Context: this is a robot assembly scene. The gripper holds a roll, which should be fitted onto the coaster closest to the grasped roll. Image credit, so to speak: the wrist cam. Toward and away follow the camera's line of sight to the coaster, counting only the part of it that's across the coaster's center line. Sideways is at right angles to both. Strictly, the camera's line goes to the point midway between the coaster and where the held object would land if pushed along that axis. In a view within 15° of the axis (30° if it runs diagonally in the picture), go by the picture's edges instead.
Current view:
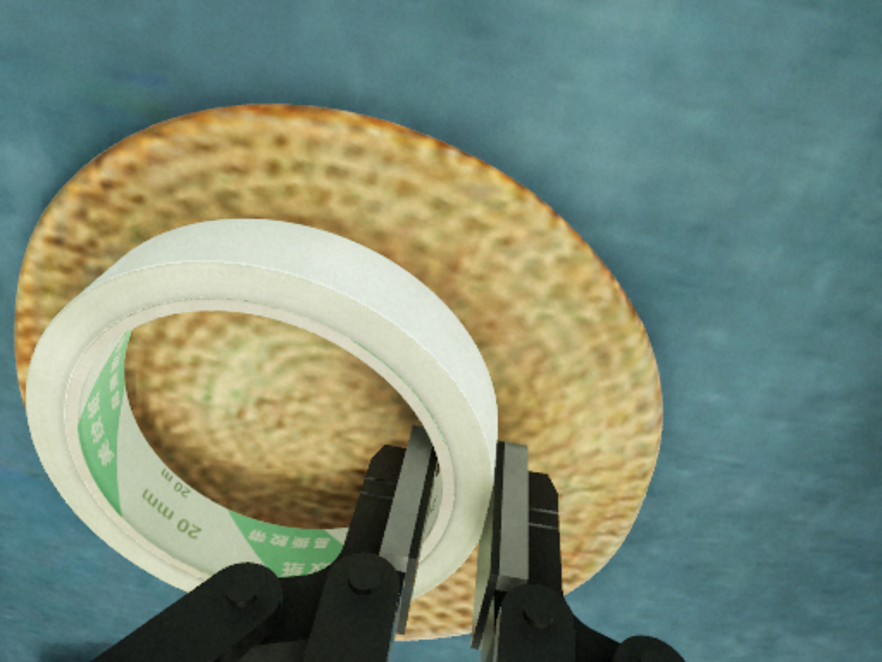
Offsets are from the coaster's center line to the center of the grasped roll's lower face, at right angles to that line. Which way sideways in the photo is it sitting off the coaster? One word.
left
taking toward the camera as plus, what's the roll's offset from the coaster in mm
+8 mm
